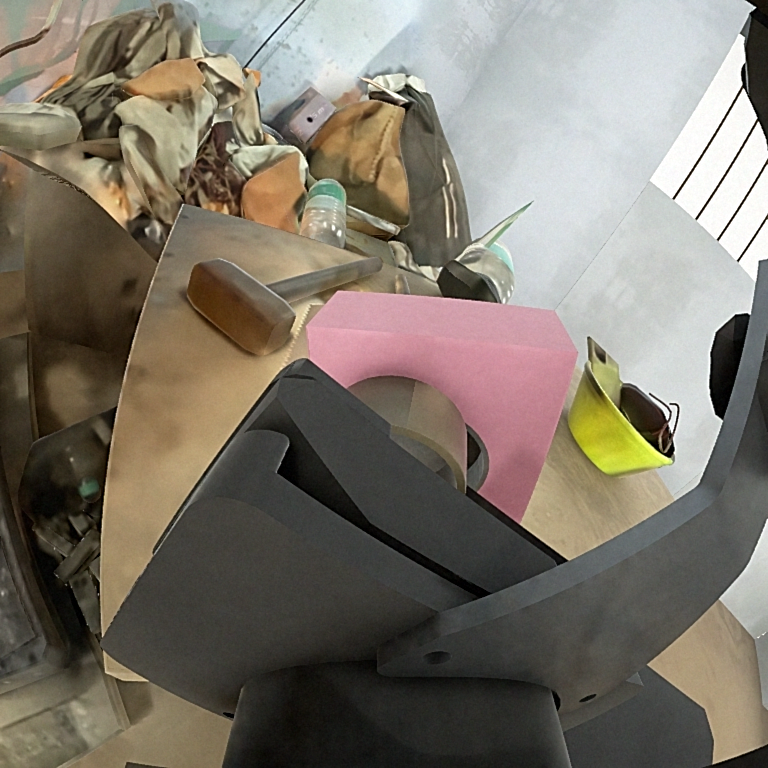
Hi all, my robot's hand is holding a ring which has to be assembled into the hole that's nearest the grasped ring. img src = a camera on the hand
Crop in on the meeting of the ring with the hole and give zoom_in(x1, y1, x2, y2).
zoom_in(220, 320, 560, 660)
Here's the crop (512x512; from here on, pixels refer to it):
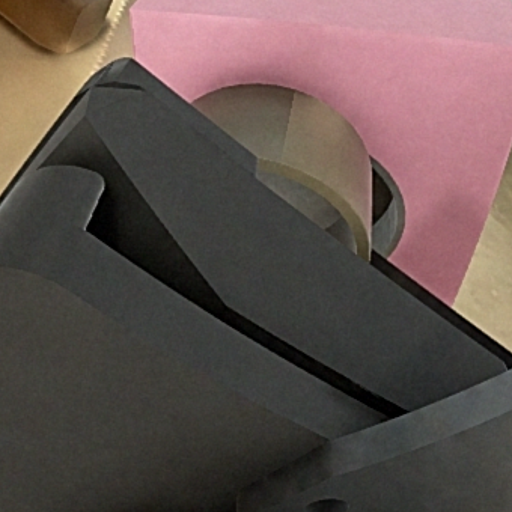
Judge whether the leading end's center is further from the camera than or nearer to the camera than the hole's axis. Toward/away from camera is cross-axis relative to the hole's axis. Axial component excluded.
Nearer
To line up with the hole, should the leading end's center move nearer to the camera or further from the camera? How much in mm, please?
17.0 mm further
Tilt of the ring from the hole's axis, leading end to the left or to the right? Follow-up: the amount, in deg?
1 degree left
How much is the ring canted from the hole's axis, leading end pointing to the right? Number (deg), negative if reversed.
-1
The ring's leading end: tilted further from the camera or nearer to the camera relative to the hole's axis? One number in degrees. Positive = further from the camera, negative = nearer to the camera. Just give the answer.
0
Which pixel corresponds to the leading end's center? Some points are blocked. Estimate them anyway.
(265, 173)
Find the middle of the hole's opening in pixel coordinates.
(295, 218)
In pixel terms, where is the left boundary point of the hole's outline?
(196, 197)
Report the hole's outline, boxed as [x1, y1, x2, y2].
[197, 136, 397, 283]
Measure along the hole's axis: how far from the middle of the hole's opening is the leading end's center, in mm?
2.7 mm
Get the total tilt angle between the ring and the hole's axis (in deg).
1
